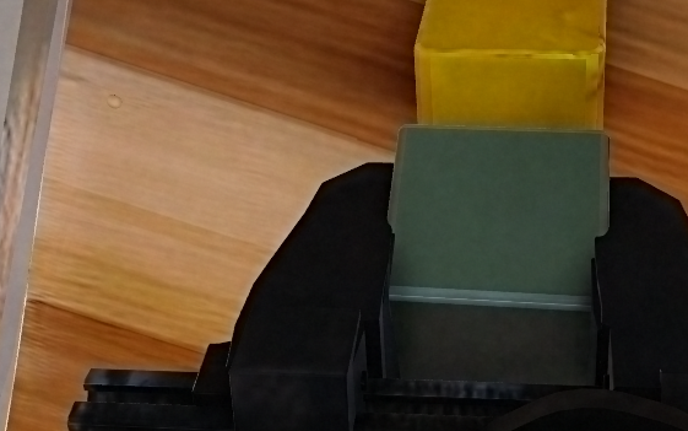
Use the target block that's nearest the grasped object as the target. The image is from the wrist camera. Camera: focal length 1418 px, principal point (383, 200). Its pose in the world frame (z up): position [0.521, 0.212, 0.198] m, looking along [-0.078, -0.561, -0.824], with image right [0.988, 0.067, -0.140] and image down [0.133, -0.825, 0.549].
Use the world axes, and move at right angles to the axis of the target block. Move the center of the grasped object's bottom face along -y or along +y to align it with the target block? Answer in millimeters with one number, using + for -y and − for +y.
-0.1
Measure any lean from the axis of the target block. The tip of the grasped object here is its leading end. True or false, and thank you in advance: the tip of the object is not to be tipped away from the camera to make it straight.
False
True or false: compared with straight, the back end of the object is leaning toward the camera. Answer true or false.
false
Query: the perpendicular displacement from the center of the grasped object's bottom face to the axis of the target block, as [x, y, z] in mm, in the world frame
[-0.2, 0.1, 0.0]
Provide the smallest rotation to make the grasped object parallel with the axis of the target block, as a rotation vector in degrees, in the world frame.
[-18, -2, 0]
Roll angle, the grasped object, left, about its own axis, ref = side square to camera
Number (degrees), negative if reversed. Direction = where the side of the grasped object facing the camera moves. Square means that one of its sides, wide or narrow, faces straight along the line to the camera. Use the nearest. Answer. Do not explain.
+3
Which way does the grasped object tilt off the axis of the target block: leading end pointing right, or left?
left
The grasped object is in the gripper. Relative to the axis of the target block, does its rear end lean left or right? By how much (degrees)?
2° right
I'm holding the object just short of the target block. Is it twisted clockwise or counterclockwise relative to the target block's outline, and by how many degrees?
Clockwise, 2 degrees.
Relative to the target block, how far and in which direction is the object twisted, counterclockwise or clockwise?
It's twisted 2° clockwise.
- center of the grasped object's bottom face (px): (503, 188)
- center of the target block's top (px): (508, 136)
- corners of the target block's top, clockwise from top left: (415, 50), (602, 52), (597, 217), (423, 212)
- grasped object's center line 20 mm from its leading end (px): (495, 300)
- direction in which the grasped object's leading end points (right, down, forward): [0.11, -0.78, 0.62]
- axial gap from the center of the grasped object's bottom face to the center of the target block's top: 14.8 mm
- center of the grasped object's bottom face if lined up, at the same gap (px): (502, 187)
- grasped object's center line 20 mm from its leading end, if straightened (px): (493, 268)
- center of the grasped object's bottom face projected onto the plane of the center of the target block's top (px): (510, 137)
